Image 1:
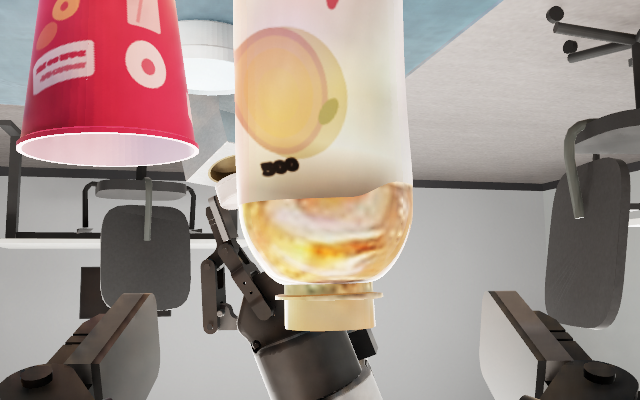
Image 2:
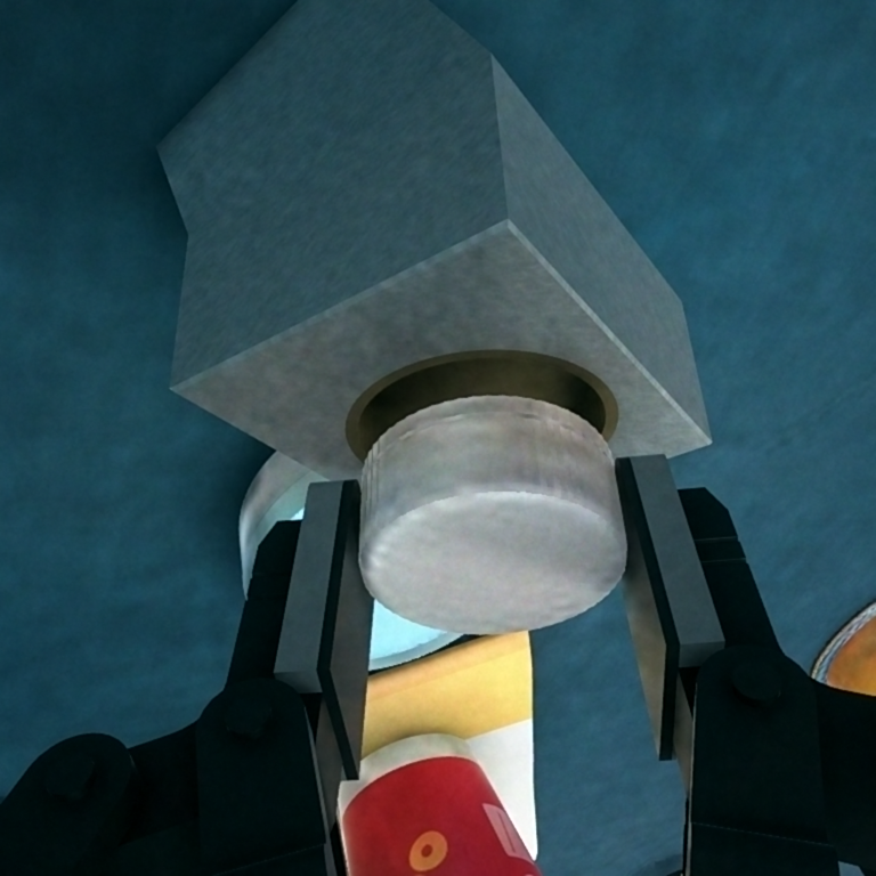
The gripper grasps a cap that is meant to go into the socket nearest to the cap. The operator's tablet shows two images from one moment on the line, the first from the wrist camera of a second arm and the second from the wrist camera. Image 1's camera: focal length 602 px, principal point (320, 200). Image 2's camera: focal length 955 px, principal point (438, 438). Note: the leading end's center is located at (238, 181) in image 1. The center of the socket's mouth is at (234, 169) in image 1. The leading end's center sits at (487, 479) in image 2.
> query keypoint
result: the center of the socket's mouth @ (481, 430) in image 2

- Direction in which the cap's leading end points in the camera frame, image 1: [-0.33, -0.90, 0.29]
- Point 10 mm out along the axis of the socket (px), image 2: (485, 484)
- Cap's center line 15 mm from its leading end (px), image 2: (492, 561)
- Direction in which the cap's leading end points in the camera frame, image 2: [-0.02, -0.77, 0.64]
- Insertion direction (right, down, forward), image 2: [-0.04, -0.86, 0.51]
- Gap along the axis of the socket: 10 mm
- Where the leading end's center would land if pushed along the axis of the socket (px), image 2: (483, 422)
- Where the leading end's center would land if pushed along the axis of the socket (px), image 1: (235, 170)
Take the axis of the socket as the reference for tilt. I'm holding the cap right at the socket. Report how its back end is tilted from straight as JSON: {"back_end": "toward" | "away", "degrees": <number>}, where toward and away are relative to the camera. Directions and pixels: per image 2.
{"back_end": "toward", "degrees": 9.2}
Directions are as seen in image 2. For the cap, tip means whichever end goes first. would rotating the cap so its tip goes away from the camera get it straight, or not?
no
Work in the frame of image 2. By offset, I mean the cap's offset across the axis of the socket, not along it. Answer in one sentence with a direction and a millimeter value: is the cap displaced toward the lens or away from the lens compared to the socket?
It is displaced 2 mm toward the lens.
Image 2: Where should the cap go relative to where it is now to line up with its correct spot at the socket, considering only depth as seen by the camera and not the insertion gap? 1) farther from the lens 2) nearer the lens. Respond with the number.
1
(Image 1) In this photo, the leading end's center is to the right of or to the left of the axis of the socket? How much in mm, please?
0 mm
